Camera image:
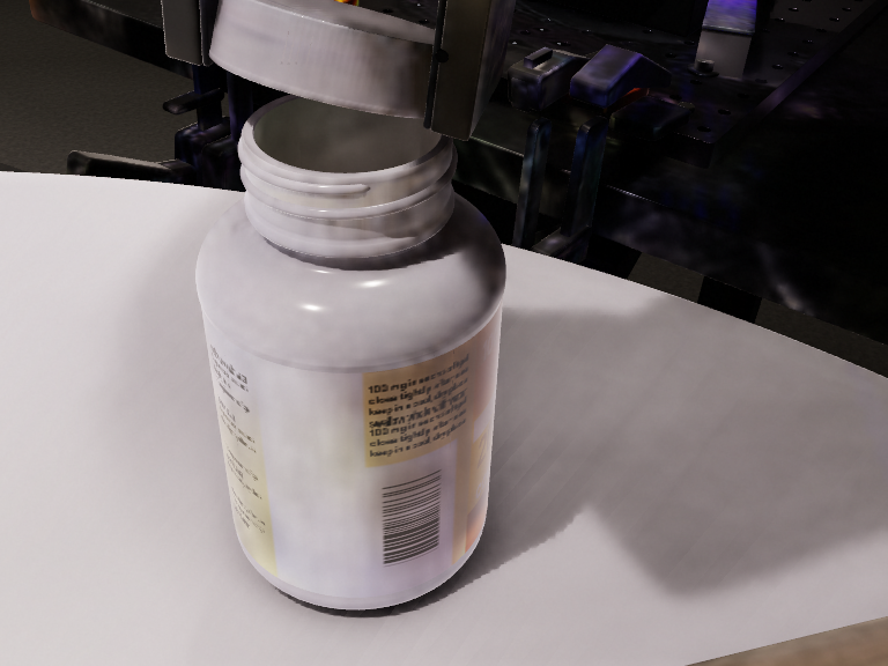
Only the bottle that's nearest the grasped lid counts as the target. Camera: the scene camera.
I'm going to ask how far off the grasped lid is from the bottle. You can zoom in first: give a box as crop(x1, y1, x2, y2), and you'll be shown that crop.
crop(210, 0, 590, 380)
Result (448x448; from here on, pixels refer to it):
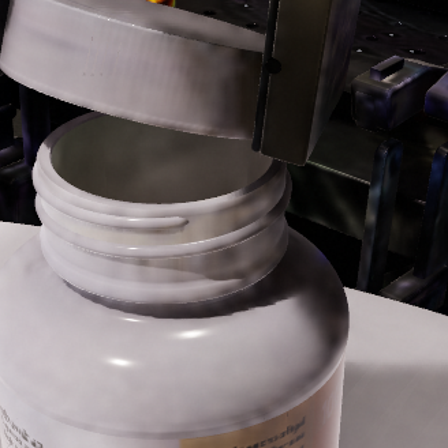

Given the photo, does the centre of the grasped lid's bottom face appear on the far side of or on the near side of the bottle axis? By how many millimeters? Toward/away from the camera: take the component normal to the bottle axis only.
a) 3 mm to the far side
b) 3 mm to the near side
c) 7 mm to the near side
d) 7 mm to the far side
a

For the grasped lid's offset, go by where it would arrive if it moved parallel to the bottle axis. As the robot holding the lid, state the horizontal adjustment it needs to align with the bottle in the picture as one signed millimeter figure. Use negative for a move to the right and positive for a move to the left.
-2 mm

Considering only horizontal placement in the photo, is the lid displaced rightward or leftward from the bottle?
It's displaced leftward.

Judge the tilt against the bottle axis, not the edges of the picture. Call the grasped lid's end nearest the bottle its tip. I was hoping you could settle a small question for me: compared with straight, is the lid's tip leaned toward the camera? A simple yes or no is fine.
Yes

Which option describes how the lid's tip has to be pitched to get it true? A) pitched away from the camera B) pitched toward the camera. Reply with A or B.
A

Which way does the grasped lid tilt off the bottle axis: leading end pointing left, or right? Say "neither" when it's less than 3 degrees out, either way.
Left

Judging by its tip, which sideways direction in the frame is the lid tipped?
Left
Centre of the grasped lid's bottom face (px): [143, 97]
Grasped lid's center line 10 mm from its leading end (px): [158, 24]
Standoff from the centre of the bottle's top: 7 mm
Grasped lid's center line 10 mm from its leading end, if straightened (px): [140, 26]
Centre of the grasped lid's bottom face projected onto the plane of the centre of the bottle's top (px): [145, 143]
